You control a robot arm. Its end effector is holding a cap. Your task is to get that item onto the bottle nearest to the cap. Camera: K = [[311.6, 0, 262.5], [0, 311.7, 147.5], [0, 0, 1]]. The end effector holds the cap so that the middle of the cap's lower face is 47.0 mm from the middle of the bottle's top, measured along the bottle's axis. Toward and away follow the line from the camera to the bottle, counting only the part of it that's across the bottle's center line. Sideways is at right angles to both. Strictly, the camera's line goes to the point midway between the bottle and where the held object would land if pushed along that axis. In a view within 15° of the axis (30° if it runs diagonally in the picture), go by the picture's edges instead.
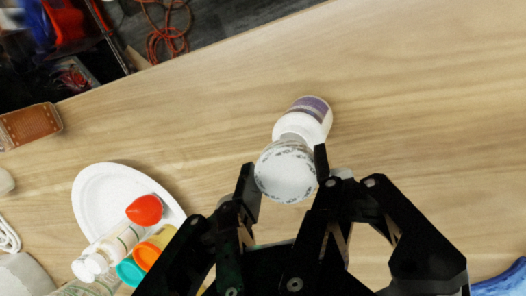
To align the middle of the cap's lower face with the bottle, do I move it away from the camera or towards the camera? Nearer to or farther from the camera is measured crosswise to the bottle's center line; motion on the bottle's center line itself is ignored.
Away

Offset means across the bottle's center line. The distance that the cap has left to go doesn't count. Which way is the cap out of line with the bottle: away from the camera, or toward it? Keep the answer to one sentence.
It is out of line toward the camera.

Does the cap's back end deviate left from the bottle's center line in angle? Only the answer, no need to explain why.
No
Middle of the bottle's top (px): (291, 148)
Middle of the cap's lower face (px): (288, 165)
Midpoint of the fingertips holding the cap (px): (286, 162)
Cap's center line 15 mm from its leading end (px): (285, 175)
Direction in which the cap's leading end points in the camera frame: [0.18, -0.37, 0.91]
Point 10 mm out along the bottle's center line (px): (288, 153)
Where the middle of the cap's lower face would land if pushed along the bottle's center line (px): (303, 138)
